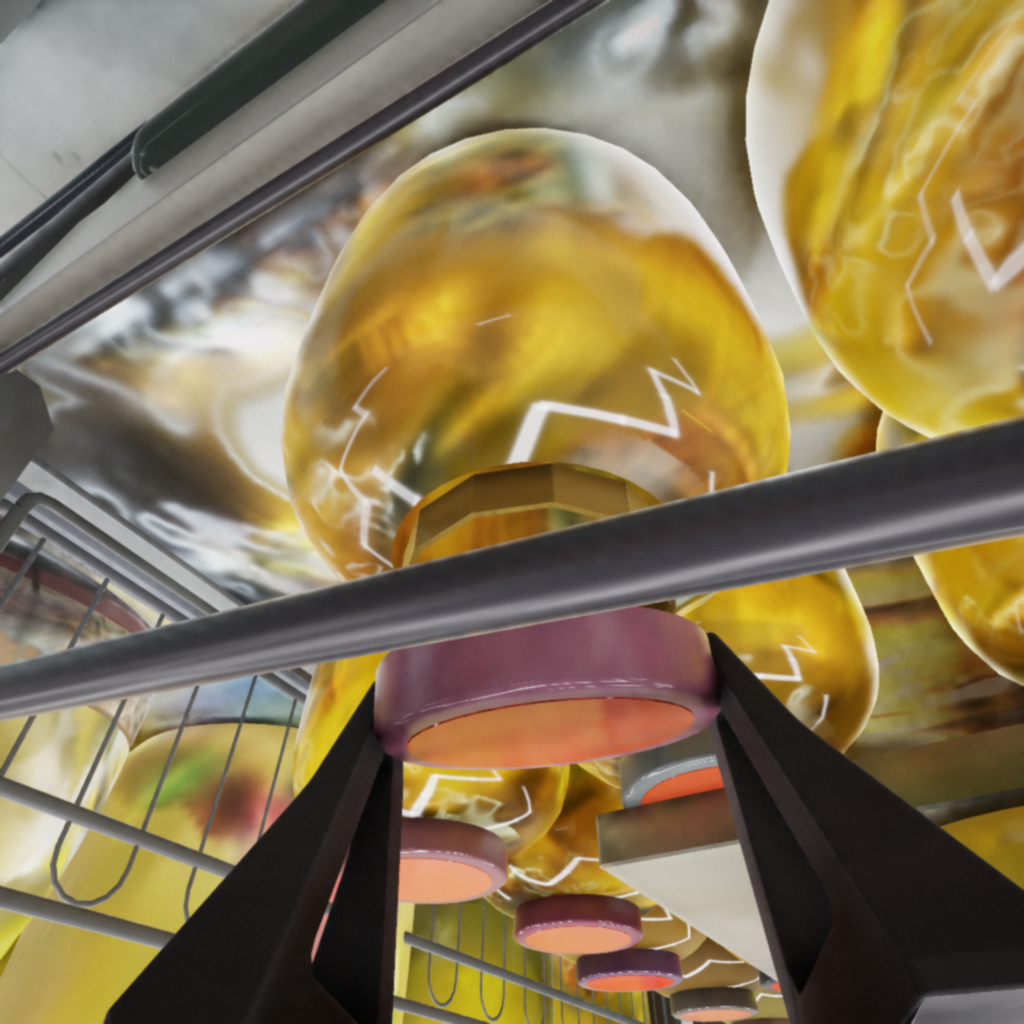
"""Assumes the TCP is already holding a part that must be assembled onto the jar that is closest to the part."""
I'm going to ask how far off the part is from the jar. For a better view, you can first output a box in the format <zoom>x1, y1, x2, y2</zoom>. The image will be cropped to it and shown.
<zoom>250, 290, 830, 870</zoom>
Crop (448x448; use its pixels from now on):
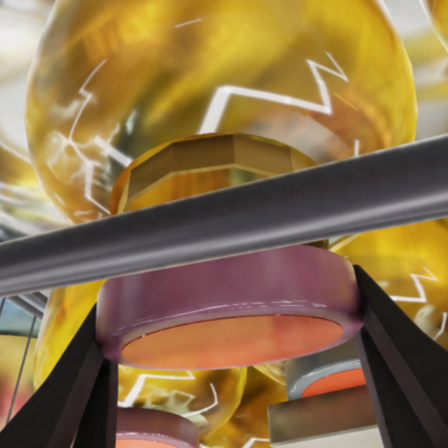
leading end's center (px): (226, 292)
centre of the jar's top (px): (223, 239)
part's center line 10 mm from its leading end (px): (230, 327)
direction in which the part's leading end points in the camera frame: [-0.09, -0.86, 0.51]
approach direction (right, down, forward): [0.00, -0.72, 0.70]
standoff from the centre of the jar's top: 12.2 mm
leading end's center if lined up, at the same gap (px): (224, 275)
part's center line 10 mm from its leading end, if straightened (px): (227, 324)
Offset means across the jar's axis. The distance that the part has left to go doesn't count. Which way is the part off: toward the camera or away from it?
Away from the camera, 8.8 mm.
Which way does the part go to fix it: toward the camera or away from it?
Toward the camera, 8.8 mm.
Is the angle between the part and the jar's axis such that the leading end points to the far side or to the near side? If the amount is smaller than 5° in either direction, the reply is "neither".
near side
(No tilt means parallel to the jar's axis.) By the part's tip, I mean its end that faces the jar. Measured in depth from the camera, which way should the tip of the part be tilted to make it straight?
Away from the camera
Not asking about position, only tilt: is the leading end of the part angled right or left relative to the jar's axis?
left
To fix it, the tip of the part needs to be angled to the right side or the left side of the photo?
It needs to be angled to the right side.
